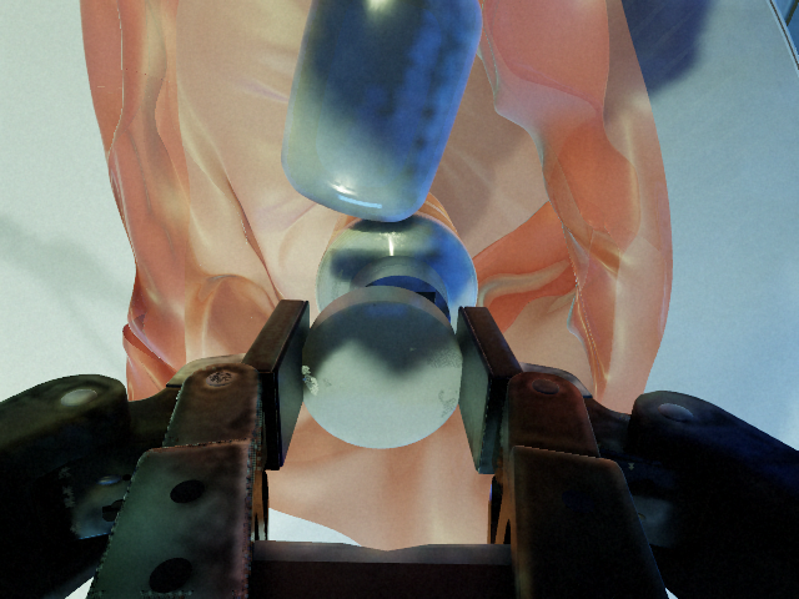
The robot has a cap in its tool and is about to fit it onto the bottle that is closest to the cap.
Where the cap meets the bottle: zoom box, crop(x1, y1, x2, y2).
crop(270, 190, 530, 450)
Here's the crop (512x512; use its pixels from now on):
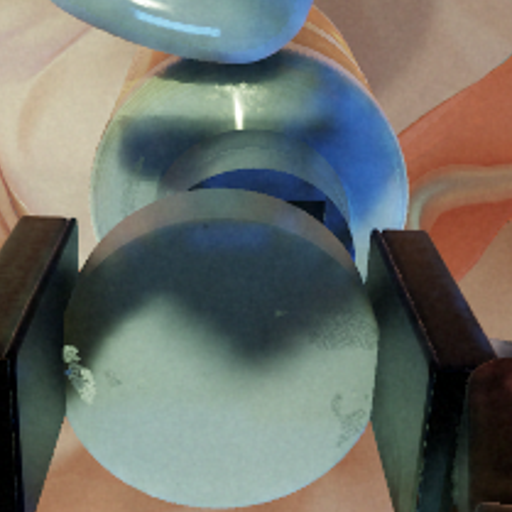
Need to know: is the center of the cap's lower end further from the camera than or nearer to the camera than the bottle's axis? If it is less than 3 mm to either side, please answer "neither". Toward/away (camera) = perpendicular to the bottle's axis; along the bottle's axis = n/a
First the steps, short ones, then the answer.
Leading end at (220, 331), bottle at (253, 264)
Gap along the axis ≈ 20.3 mm
Pushed straight on, it lands at (221, 262)
Its miss has a component of 2.9 px nearer to the camera
Scale that way ≈ 5.93 px/mm
Offset = 2.9 / 5.93 = 0.5 mm
Answer: neither
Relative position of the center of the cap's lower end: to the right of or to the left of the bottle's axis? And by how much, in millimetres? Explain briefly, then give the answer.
Leading end at (220, 331), bottle at (253, 264)
Gap along the axis ≈ 20.3 mm
Pushed straight on, it lands at (221, 262)
Its miss has a component of 31.9 px to the left
Scale that way ≈ 6.62 px/mm
Offset = 31.9 / 6.62 = 4.8 mm
Answer: Left, 4.8 mm
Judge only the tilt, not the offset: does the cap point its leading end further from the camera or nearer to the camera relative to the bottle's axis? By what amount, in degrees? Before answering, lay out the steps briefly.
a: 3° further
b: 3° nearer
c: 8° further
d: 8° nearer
Leading end at (220, 331)
10 mm back along its center line: (220, 369)
If it were straight, that would be at (219, 373)
The difference has a component of 4.0 px nearer to the camera
At about 7.05 px/mm, that's 4.0 / 7.05 = 0.6 mm
Its tail end leans asin(0.6 / 10) = 3° that way, so its leading end points further from the camera
Answer: a
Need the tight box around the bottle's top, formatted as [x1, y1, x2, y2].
[149, 167, 355, 352]
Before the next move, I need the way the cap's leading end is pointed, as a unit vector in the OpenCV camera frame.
[-0.03, -0.35, 0.94]
